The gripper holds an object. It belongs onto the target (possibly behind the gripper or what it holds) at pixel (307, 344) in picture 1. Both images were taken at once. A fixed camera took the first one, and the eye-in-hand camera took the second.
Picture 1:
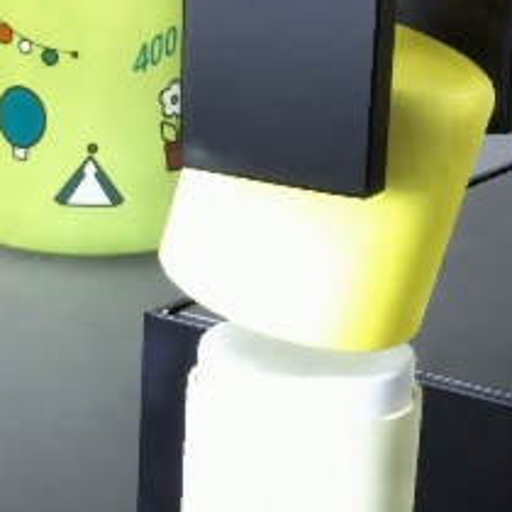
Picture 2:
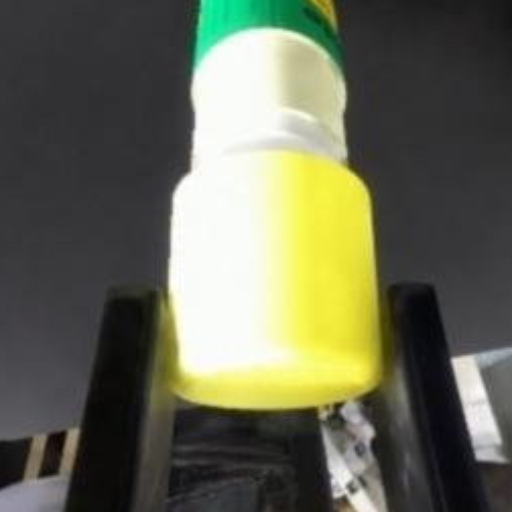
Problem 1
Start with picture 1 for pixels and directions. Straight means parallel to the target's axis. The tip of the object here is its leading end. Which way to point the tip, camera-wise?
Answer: Toward the camera.
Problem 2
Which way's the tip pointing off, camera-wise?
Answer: Away from the camera.
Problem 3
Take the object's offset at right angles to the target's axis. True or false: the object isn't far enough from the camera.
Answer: False
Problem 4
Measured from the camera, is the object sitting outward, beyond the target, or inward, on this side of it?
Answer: Outward
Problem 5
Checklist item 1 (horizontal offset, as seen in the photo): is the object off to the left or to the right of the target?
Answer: Left
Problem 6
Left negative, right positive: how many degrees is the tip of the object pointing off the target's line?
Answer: -12.7°
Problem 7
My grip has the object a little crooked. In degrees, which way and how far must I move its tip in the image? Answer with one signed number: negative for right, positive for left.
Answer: -12.7°
